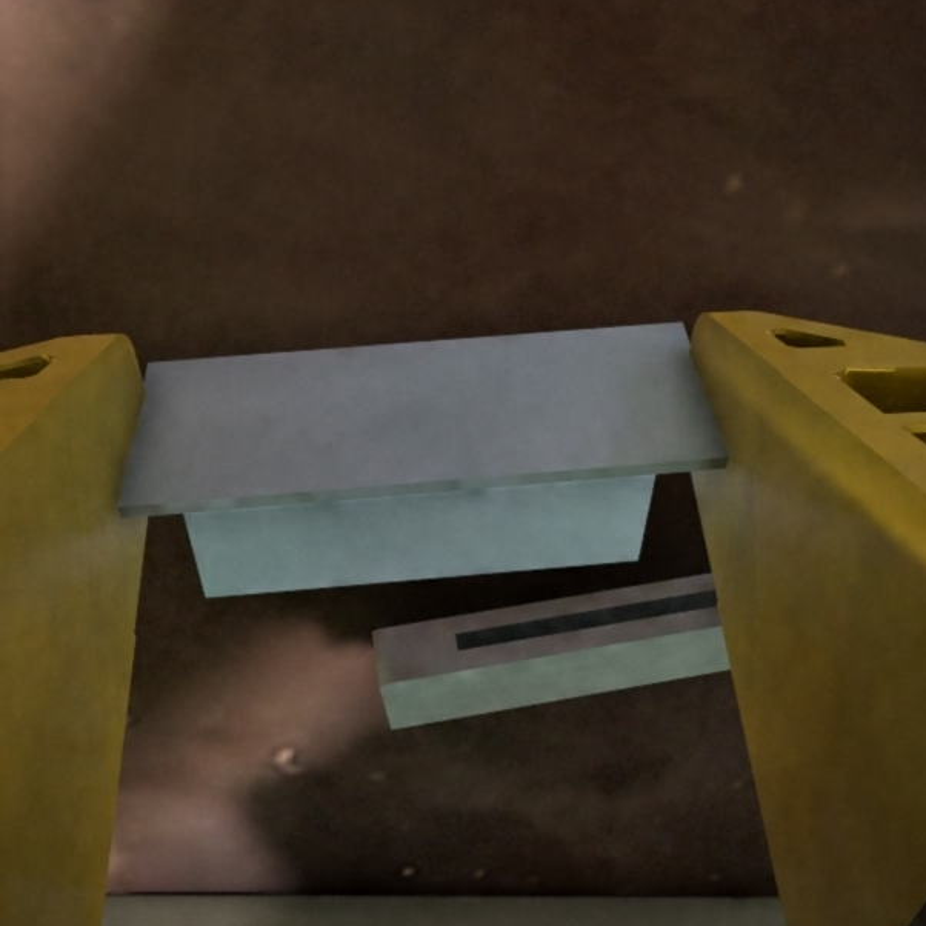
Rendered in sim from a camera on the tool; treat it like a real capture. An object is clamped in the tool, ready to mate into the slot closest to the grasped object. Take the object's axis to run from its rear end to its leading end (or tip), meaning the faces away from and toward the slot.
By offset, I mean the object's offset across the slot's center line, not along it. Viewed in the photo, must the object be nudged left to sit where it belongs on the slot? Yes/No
No

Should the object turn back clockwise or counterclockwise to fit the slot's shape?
counterclockwise

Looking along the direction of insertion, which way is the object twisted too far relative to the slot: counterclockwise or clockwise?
clockwise

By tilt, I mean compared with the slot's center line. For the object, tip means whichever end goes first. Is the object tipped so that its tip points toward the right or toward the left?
Its tip points toward the right.

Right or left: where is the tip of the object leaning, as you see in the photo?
right

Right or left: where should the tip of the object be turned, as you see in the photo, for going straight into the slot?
left

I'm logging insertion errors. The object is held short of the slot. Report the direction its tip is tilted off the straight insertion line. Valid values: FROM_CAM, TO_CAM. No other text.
TO_CAM

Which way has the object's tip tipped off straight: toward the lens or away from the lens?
Toward the lens, by 15°.

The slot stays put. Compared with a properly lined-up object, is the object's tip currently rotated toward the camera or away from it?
The tip is rotated 15° toward the camera.
